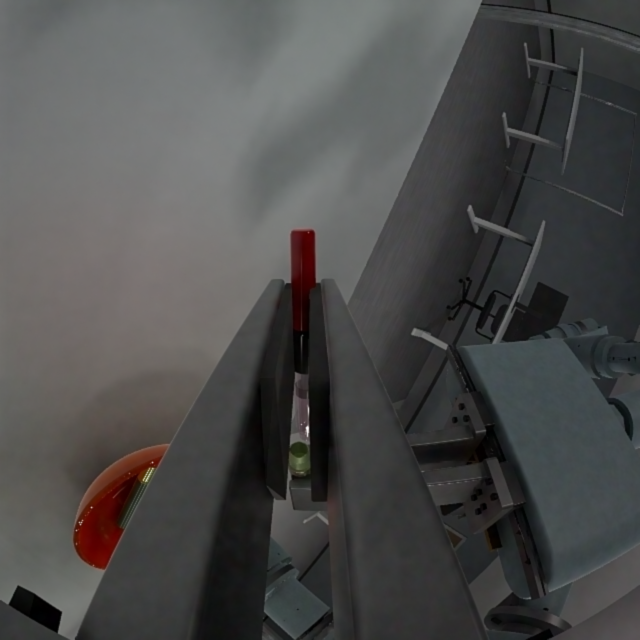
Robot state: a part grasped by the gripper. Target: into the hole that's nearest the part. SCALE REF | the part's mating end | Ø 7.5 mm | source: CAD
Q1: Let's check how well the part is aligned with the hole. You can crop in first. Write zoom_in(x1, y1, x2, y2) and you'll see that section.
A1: zoom_in(240, 370, 370, 500)
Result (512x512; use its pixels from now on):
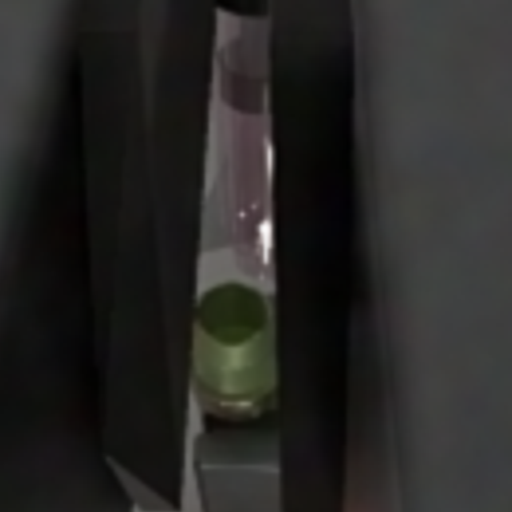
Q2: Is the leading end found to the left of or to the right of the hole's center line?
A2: right
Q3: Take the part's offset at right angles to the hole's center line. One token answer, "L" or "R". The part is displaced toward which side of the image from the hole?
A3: R
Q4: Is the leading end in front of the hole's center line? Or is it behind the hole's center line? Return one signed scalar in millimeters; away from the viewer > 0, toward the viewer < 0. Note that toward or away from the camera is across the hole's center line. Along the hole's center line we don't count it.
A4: -4.0
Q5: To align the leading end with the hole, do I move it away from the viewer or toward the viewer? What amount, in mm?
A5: 4.0 mm away
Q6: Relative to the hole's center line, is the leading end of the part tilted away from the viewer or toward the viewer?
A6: toward
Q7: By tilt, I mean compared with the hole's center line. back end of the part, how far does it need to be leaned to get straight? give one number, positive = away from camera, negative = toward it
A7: -12°
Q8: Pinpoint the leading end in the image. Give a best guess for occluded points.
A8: [264, 257]
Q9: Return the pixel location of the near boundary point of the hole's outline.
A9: [233, 343]
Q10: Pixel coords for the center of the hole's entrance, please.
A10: [232, 313]
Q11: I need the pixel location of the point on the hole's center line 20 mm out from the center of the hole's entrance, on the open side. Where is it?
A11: [224, 203]
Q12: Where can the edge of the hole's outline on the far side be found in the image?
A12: [230, 283]
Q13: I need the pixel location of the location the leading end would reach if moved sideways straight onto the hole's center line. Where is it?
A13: [225, 223]
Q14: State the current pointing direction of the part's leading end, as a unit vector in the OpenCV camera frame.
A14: [0.00, 0.90, 0.43]
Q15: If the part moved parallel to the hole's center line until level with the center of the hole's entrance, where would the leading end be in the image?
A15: [267, 344]
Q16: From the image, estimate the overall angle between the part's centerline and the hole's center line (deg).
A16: 12
